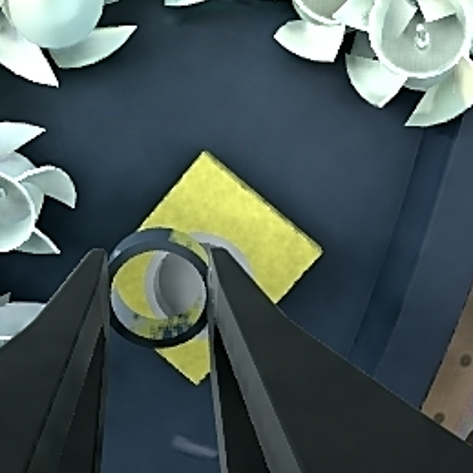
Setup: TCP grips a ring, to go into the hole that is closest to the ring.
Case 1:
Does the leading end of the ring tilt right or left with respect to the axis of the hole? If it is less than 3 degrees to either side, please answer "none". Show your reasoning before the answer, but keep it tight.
Leading end at x=159, y=278
10 mm back along its center line: x=158, y=294
If it were straight, that would be at x=149, y=290
The difference has a component of 8.7 px right
At about 4.84 px/mm, that's 8.7 / 4.84 = 1.8 mm
Its back end leans asin(1.8 / 10) = 10° that way, so its leading end points left
Answer: left
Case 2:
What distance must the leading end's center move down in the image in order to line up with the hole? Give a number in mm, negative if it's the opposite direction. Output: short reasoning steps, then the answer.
Leading end at x=159, y=278, hole at x=198, y=286
Gap along the axis ≈ 33.3 mm
Pushed straight in, it lands at x=183, y=249
Its miss has a component of 36.5 px up in the image
Scale that way ≈ 3.54 px/mm
Offset = 36.5 / 3.54 = 10.3 mm
Answer: 10.3
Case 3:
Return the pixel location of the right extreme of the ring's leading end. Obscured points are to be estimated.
x=213, y=278
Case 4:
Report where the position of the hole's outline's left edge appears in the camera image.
x=153, y=284
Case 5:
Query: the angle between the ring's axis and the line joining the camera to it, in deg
18 degrees
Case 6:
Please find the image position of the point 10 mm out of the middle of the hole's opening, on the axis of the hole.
x=193, y=296
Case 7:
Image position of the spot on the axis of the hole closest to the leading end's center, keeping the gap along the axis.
x=178, y=324
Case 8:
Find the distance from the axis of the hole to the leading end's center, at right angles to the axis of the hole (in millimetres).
11.2 mm
